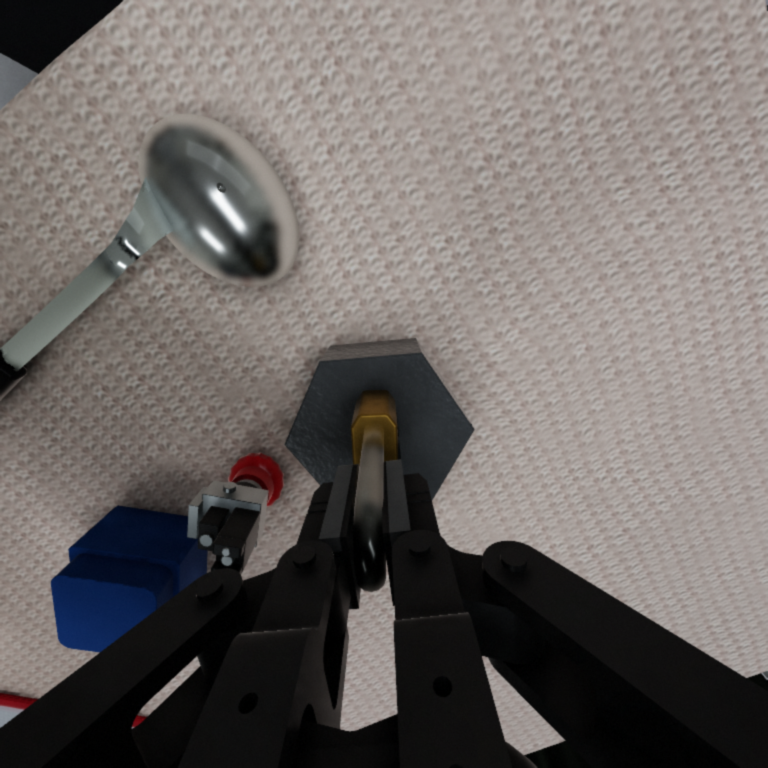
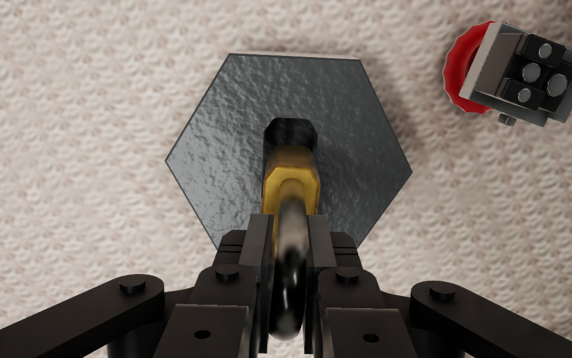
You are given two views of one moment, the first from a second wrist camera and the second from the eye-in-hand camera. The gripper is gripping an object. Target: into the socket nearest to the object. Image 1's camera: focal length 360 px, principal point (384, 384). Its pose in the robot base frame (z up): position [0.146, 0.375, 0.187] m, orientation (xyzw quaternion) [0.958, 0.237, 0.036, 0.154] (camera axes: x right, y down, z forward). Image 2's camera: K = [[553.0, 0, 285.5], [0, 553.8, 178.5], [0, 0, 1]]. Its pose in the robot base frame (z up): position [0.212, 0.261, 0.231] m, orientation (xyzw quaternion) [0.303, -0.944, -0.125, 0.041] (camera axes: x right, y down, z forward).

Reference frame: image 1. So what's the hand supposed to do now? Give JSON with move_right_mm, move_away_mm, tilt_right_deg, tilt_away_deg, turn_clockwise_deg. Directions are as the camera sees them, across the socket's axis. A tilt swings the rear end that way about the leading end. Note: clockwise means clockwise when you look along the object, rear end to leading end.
{"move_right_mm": 1.3, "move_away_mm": 8.4, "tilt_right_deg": 0, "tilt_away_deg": 1, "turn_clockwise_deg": -3}
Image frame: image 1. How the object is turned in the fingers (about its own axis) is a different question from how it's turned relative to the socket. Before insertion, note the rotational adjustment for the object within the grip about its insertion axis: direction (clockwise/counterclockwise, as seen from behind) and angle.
Counterclockwise, 5°
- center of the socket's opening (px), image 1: (378, 437)
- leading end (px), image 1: (376, 424)
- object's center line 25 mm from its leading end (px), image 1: (375, 448)
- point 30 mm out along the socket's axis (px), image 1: (377, 470)
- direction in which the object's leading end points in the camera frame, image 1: [0.00, -0.29, 0.96]
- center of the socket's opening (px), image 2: (289, 166)
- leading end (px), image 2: (288, 189)
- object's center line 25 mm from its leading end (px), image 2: (288, 212)
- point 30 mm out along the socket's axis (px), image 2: (289, 188)
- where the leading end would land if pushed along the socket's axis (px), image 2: (288, 188)
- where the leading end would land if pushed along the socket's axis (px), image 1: (376, 422)
